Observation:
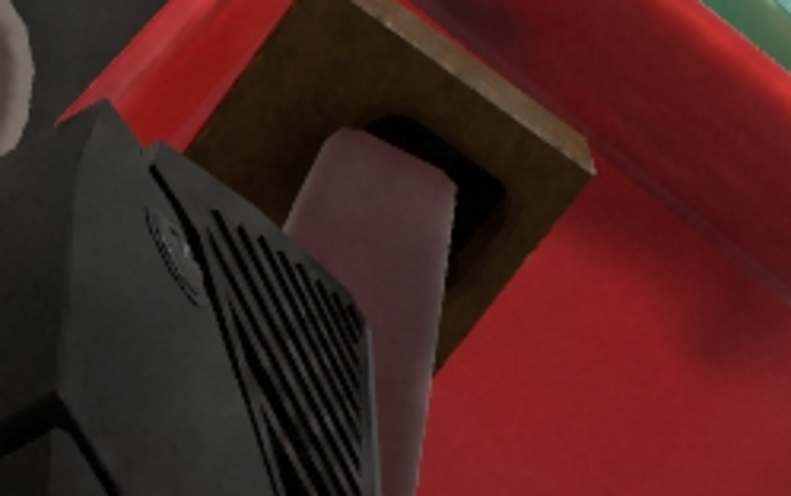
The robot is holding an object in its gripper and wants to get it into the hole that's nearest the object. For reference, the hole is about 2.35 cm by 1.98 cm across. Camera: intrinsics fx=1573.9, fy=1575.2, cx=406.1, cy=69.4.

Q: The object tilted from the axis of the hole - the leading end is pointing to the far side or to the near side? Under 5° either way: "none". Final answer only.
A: none
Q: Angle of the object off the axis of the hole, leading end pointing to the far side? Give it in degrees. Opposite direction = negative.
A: +0.2
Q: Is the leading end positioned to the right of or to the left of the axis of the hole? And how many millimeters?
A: Left, 5.2 mm
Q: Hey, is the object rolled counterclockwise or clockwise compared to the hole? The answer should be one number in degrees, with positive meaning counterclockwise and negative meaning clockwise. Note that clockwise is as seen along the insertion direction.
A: +9.7
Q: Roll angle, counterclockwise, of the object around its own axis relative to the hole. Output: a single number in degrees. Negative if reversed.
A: +9.7
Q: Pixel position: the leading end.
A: (376, 200)
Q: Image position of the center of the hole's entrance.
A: (413, 205)
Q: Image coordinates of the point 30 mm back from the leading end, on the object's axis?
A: (353, 275)
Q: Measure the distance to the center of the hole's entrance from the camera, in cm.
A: 21.7 cm
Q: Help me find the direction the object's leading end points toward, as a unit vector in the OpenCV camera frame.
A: [0.07, -0.22, 0.97]
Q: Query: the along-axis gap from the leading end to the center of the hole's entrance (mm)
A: 0.5 mm
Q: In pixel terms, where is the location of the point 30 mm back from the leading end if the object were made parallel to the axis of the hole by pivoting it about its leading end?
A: (364, 277)
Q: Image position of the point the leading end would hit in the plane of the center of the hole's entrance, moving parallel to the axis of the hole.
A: (376, 199)
